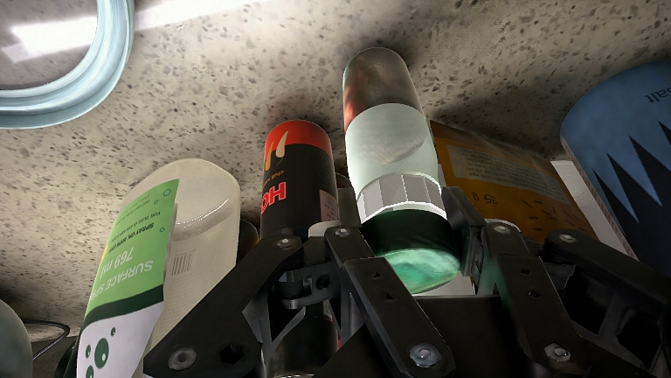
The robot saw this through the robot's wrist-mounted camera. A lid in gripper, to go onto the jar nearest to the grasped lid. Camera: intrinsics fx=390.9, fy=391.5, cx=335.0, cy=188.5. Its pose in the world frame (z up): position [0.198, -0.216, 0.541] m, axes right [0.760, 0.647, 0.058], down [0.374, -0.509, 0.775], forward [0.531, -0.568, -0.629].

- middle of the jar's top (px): (404, 227)
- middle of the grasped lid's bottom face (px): (401, 237)
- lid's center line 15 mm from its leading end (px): (406, 270)
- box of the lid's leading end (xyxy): [352, 207, 451, 261]
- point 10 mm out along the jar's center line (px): (408, 248)
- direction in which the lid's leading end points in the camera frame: [-0.03, -0.78, 0.62]
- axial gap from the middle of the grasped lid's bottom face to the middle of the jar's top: 0.0028 m
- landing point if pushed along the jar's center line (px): (400, 231)
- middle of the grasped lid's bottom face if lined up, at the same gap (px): (405, 233)
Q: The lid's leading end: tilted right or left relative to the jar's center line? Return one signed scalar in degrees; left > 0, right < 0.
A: -1.5
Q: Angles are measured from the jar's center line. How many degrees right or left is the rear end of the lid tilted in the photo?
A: 1.5° left.
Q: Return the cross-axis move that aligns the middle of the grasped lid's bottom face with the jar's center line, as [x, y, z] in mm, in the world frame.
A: [-1.0, 3.0, 0.0]
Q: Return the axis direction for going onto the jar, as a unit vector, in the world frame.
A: [0.00, 0.00, -1.00]
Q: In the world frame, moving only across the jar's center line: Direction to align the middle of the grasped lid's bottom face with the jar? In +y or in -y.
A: +y
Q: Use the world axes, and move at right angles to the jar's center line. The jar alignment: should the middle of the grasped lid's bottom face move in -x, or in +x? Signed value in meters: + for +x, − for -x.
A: -0.0010
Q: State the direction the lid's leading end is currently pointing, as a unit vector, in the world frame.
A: [0.01, 0.02, -1.00]
